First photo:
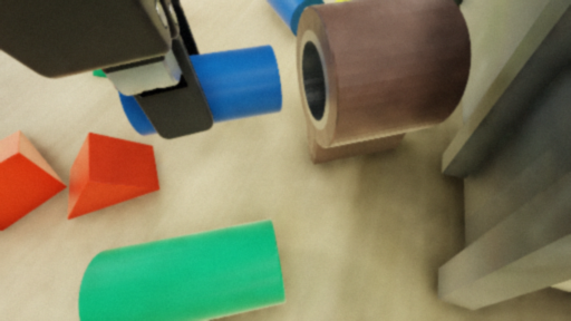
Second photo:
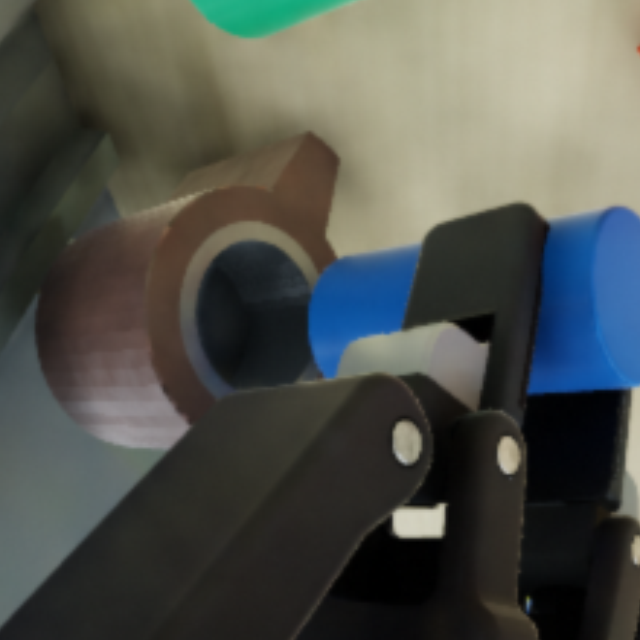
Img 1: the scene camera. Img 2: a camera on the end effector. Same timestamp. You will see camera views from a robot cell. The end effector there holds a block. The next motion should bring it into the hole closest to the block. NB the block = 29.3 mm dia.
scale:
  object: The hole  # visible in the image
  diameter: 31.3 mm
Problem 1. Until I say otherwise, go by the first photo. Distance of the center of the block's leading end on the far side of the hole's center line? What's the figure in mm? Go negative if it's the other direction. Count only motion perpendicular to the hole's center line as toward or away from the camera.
15
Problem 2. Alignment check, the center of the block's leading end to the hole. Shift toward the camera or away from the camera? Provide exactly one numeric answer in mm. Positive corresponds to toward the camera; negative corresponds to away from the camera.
15
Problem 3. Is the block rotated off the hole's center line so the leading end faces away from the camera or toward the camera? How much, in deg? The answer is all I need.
0 degrees
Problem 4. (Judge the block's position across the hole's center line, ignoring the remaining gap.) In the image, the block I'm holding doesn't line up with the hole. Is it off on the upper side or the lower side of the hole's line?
upper
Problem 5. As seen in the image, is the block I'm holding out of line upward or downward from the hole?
upward
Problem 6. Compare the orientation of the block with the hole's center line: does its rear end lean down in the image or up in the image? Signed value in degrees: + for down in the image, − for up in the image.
0
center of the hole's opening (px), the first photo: (312, 82)
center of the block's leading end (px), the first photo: (275, 79)
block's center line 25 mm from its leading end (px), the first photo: (219, 88)
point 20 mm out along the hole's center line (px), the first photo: (264, 90)
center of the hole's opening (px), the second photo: (259, 317)
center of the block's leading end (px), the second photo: (359, 327)
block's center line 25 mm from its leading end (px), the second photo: (458, 316)
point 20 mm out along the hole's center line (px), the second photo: (329, 308)
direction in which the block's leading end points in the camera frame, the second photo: [-0.78, 0.15, 0.61]
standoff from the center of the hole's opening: 13 mm
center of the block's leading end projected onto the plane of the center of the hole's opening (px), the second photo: (316, 332)
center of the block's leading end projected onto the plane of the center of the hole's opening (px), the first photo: (302, 75)
